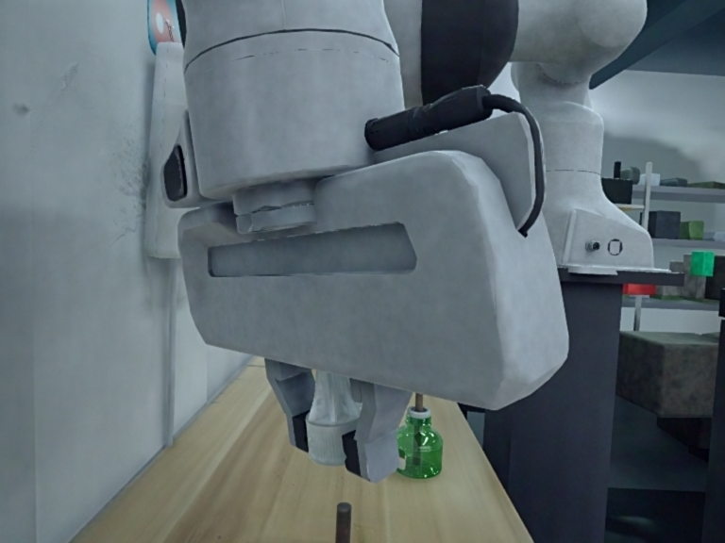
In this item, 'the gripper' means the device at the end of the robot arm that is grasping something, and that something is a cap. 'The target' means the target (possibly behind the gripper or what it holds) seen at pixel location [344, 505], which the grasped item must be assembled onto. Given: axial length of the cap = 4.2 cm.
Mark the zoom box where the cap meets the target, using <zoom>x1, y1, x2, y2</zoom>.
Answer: <zoom>230, 353, 420, 543</zoom>
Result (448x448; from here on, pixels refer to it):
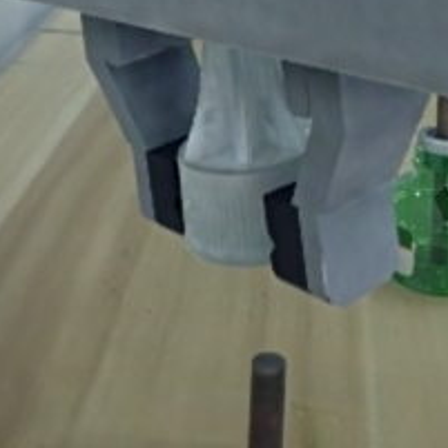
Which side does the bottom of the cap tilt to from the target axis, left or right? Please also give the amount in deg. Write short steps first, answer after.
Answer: Bottom at [261, 230]
30 mm back along its center line: [243, 76]
If it were straight, that would be at [268, 75]
The difference has a component of 25.2 px left
At about 5.35 px/mm, that's 25.2 / 5.35 = 4.7 mm
Its rear end leans asin(4.7 / 30) = 9° that way, so its bottom points right
So: right, 9°
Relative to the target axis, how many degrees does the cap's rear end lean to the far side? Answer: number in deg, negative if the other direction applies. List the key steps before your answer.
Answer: If it were straight, the cap would be seen about 66° from end-on
It's seen about 65° from end-on
Its rear end leans 66 - 65 = 1° to the near side, so its bottom points to the far side
So: -1
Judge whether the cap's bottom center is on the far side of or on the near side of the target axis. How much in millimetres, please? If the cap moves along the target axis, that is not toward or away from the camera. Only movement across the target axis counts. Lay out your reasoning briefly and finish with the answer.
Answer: Bottom at [261, 230], target at [269, 360]
Gap along the axis ≈ 27.5 mm
Pushed straight on, it lands at [255, 371]
Its miss has a component of 11.3 px to the near side
Scale that way ≈ 2.89 px/mm
Offset = 11.3 / 2.89 = 3.9 mm
So: near side, 3.9 mm
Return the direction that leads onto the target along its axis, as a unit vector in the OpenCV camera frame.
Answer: [-0.05, 1.00, 0.05]
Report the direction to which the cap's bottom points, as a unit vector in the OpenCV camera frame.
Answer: [0.11, 0.99, 0.07]
